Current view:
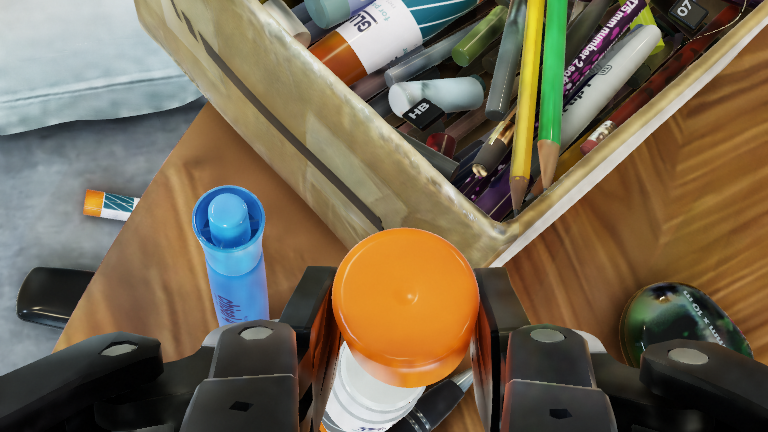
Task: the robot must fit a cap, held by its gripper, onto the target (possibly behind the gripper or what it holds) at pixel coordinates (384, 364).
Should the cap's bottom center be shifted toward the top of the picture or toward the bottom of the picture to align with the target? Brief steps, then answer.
Bottom at (407, 324), target at (384, 364)
Gap along the axis ≈ 33.8 mm
Pushed straight on, it lands at (384, 355)
Its miss has a component of 8.7 px toward the top of the picture
Scale that way ≈ 3.82 px/mm
Offset = 8.7 / 3.82 = 2.3 mm
Answer: Down
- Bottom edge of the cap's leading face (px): (408, 389)
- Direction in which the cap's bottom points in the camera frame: [0.03, 0.37, 0.93]
